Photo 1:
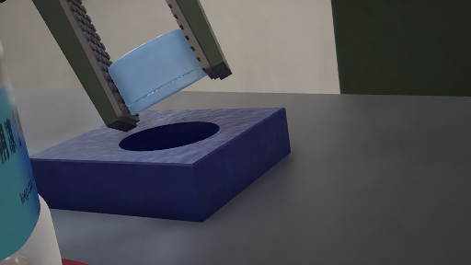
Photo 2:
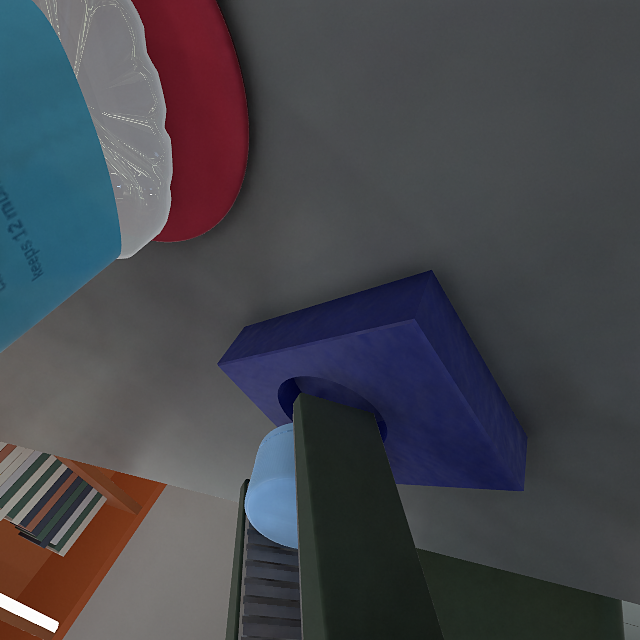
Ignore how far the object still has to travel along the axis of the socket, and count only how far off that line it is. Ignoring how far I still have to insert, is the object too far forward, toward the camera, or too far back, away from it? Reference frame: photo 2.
It's too far back.
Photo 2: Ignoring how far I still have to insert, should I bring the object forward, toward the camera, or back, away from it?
I should bring it forward.
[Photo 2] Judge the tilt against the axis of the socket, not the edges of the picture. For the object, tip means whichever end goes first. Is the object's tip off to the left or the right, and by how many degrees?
The left, 12.2°
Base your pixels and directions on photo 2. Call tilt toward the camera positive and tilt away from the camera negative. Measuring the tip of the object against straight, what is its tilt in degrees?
-18.5°
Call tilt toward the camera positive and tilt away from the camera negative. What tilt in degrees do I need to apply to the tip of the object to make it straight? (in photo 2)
+18.5°
